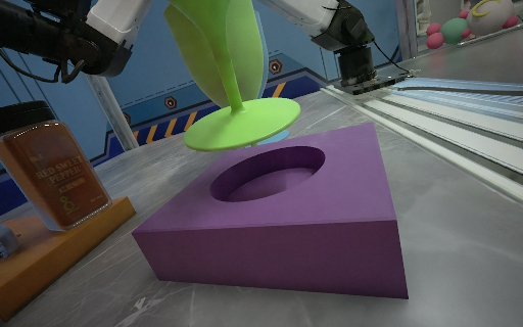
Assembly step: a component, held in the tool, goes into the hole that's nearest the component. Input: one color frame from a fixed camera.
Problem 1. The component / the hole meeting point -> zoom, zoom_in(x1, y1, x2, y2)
zoom_in(90, 0, 400, 310)
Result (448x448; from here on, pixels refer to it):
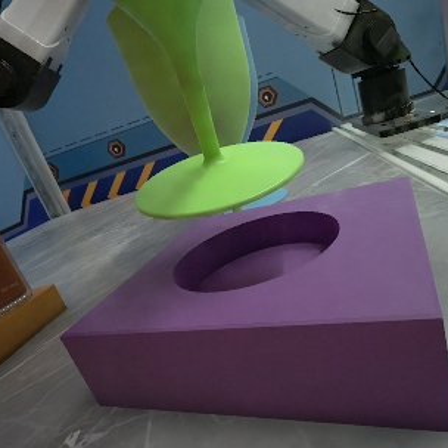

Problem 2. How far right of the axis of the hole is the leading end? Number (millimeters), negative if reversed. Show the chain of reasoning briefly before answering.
Leading end at (218, 176), hole at (253, 245)
Gap along the axis ≈ 32.4 mm
Pushed straight in, it lands at (241, 242)
Its miss has a component of 10.7 px left
Scale that way ≈ 2.19 px/mm
Offset = 10.7 / 2.19 = 4.9 mm
Answer: -4.9

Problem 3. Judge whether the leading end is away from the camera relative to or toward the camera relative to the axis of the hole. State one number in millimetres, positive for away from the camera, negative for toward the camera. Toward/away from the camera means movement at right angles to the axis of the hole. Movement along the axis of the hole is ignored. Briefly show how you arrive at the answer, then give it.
Leading end at (218, 176), hole at (253, 245)
Gap along the axis ≈ 32.4 mm
Pushed straight in, it lands at (241, 242)
Its miss has a component of 6.2 px away from the camera
Scale that way ≈ 0.74 px/mm
Offset = 6.2 / 0.74 = 8.4 mm
Answer: 8.4

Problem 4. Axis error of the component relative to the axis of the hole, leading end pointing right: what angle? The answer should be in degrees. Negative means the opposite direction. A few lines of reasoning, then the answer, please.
Leading end at (218, 176)
50 mm back along its center line: (181, 51)
If it were straight, that would be at (177, 55)
The difference has a component of 5.7 px right
At about 2.63 px/mm, that's 5.7 / 2.63 = 2.2 mm
Its upper end leans asin(2.2 / 50) = 3° that way, so its leading end points left
Answer: -3

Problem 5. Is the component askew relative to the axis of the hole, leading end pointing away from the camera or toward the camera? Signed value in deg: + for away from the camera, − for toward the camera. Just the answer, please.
11

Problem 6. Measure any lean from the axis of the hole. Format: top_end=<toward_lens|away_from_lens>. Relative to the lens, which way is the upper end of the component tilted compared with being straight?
top_end=toward_lens
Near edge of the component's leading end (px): (228, 211)
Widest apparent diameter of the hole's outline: 174 px
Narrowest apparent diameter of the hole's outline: 62 px
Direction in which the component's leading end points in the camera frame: [0.23, 0.84, 0.49]
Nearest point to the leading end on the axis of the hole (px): (230, 175)
